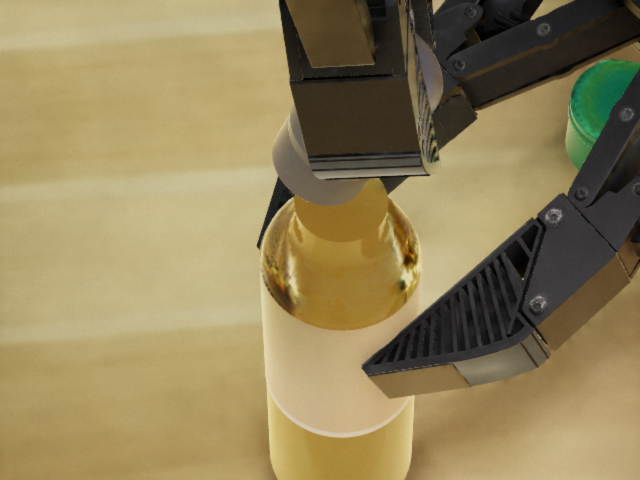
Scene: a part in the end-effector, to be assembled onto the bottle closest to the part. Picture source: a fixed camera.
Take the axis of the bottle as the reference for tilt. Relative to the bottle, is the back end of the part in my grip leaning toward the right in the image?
Yes

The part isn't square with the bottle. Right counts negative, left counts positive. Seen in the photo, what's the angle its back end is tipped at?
-22.0°

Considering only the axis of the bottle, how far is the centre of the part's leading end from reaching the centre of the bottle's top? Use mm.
10 mm

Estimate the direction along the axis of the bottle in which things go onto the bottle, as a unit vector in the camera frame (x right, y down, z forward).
[0.00, 0.51, 0.86]

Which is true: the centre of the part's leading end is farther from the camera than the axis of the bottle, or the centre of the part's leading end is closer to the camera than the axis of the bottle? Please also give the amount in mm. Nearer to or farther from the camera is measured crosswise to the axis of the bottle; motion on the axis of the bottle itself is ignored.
Farther, 6 mm

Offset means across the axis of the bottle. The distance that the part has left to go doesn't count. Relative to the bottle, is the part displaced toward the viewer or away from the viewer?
Away from the viewer

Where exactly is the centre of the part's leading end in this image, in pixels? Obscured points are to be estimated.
x=318, y=163

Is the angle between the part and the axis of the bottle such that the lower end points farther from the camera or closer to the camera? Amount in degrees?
Closer, 1.5°

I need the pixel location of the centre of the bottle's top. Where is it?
x=341, y=201

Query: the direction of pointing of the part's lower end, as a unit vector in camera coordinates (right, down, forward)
[-0.37, 0.50, 0.78]

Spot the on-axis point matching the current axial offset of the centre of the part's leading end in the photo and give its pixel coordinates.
x=341, y=181

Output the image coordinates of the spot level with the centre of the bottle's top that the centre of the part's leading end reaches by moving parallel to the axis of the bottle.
x=318, y=183
